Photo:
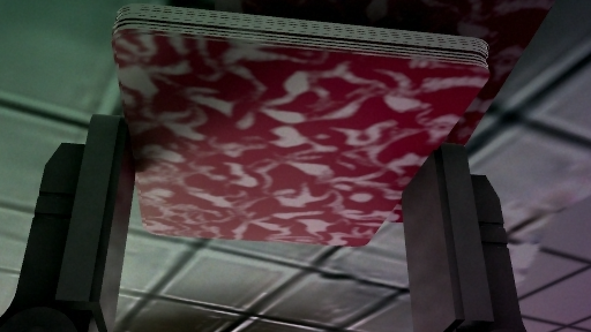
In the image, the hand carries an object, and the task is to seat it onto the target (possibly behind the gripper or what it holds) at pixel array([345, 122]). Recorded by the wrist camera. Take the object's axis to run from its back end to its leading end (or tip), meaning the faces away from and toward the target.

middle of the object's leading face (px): x=276, y=151
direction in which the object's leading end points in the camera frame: [0.01, -0.90, 0.43]
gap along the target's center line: 8 mm
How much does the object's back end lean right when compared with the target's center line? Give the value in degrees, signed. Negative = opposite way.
-1
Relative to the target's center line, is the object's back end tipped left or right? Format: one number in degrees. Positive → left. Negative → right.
1
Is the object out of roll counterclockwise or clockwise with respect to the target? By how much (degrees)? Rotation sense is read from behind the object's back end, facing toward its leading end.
clockwise, 1 degree
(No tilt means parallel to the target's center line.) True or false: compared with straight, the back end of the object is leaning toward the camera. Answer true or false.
false
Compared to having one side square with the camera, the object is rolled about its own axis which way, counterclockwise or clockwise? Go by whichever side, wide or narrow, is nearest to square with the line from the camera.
clockwise
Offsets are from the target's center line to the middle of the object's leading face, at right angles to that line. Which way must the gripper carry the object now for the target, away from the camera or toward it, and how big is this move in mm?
Away from the camera, 2 mm.
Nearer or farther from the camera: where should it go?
farther
